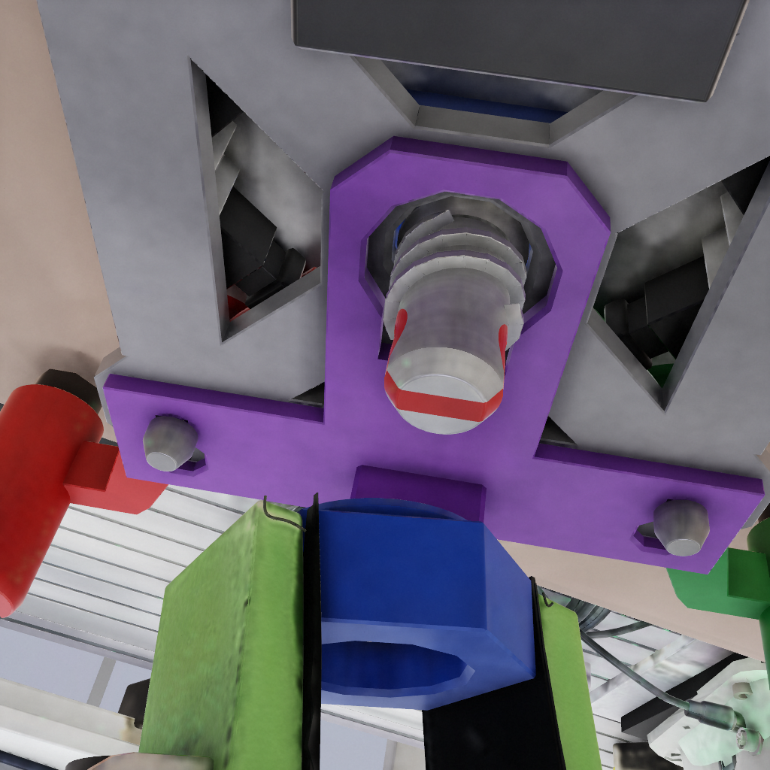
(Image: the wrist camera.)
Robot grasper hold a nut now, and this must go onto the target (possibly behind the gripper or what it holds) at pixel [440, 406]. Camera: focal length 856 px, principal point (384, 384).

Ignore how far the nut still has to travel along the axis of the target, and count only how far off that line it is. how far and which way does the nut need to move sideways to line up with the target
5.0 mm right

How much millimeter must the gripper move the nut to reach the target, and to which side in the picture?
5.0 mm to the right

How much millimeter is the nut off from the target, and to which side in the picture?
5.0 mm to the left

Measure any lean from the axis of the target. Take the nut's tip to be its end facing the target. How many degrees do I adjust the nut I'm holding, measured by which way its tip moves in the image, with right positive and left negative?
7°

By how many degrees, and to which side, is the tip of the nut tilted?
7° to the left

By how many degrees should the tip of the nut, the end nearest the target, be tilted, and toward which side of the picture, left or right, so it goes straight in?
7° to the right

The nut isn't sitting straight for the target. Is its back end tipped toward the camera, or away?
Away

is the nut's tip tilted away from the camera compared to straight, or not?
no

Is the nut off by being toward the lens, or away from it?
Away from the lens, 8.4 mm.

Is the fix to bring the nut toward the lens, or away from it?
Toward the lens, 8.4 mm.
